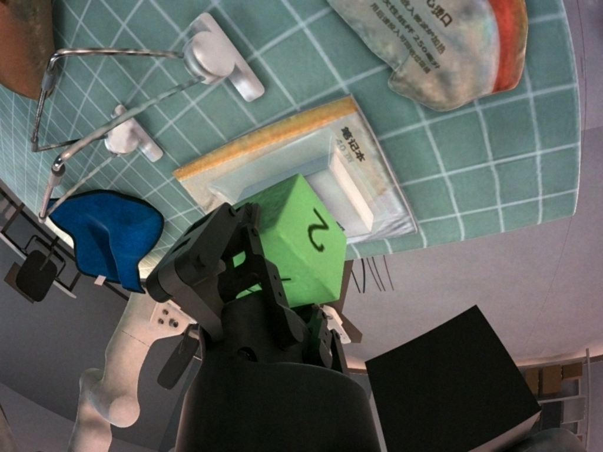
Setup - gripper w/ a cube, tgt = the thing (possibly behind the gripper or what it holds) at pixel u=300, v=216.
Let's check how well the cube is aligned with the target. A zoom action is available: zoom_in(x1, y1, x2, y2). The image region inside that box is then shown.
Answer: zoom_in(170, 40, 470, 340)
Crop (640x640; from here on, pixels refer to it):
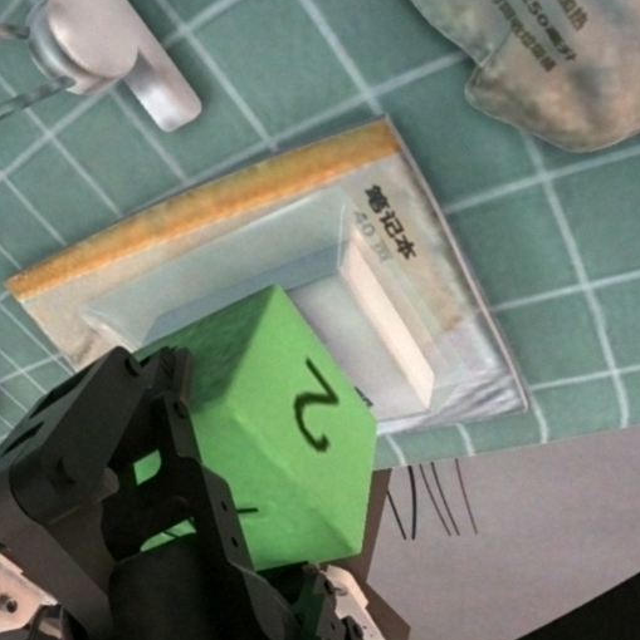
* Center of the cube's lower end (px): [250, 387]
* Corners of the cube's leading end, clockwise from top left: [126, 354], [285, 276], [378, 422], [223, 472]

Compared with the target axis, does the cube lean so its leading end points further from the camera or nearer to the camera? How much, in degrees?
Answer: Further, 14 degrees

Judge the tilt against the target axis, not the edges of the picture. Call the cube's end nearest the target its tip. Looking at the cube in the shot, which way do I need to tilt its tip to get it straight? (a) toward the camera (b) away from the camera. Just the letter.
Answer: a
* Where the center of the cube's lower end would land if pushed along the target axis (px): [261, 358]
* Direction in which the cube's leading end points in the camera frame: [0.20, -0.61, 0.77]
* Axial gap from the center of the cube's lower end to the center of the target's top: 15.0 mm
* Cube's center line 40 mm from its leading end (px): [221, 460]
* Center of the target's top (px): [278, 375]

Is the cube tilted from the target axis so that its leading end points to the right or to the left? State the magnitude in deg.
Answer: Left, 1 degree

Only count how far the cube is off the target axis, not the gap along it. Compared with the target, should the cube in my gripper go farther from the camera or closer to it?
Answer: It should go farther from the camera.
